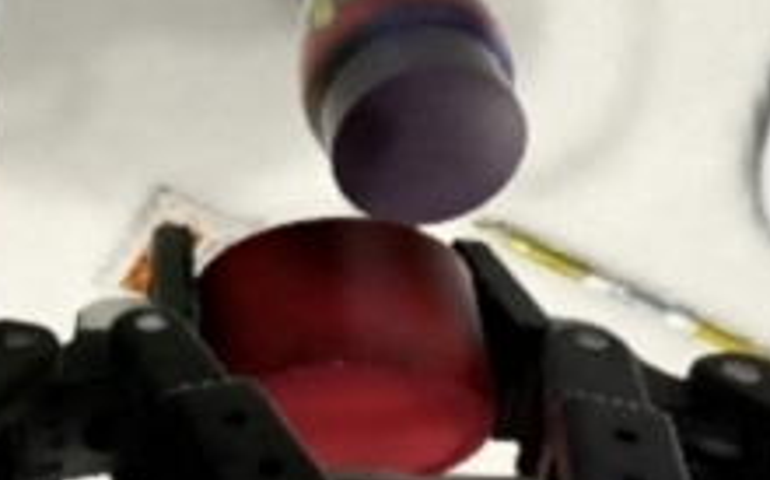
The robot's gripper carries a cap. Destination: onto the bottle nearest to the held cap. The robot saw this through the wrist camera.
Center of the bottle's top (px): (428, 152)
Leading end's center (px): (326, 302)
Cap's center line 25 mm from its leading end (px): (336, 426)
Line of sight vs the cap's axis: 56 degrees
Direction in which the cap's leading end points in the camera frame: [0.05, -0.77, 0.64]
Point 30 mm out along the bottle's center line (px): (460, 240)
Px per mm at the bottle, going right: 4.8
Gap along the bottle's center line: 40 mm
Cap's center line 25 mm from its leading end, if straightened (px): (343, 408)
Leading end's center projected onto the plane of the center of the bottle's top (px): (306, 179)

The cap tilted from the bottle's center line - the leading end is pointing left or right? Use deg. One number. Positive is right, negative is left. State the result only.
5

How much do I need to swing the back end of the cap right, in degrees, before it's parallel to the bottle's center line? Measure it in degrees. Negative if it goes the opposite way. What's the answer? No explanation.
5

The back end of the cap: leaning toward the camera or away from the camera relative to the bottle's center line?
Away

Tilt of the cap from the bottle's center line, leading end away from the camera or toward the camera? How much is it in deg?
Toward, 11 degrees
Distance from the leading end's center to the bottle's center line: 27 mm
